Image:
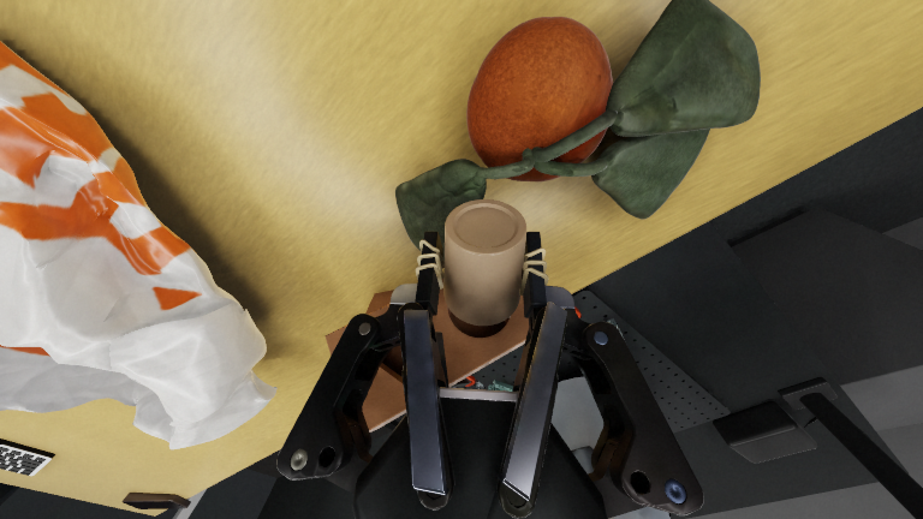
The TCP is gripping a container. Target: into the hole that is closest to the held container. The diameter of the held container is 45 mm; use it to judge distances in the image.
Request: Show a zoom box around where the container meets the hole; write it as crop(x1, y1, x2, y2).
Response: crop(380, 200, 580, 400)
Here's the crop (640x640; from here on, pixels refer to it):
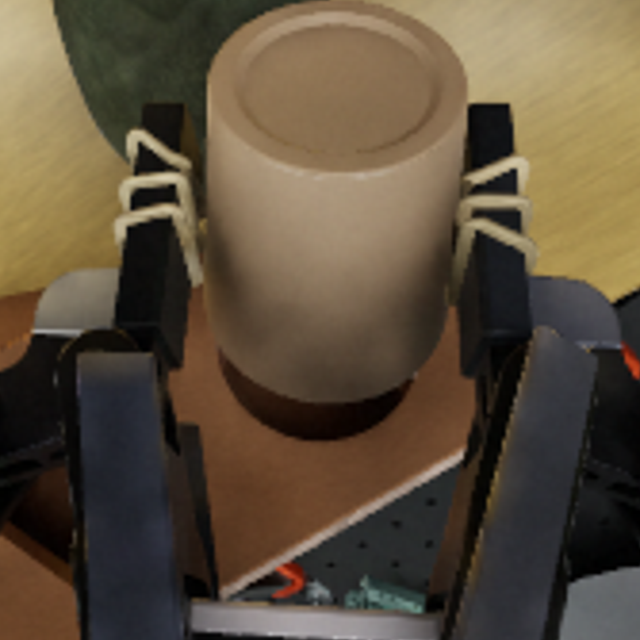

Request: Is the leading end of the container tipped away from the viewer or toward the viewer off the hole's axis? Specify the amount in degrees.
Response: toward, 14 degrees

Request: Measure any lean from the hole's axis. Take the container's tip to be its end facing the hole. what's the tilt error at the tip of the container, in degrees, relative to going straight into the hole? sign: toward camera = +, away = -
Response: +14°

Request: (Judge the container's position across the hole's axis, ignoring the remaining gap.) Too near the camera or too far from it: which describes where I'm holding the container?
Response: Too near the camera.

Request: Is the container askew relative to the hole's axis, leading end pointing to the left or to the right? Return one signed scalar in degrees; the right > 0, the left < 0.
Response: 3
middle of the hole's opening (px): (318, 336)
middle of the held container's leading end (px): (325, 292)
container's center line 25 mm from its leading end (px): (329, 208)
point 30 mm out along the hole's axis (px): (323, 293)
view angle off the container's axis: 33 degrees
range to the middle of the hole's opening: 19.7 cm
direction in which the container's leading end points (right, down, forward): [0.03, 0.64, 0.76]

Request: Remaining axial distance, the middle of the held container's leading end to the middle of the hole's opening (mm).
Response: Unclear at this size: about 21 to 42 mm. A closer look would help.
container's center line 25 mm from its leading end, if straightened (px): (332, 241)
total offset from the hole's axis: 2 mm
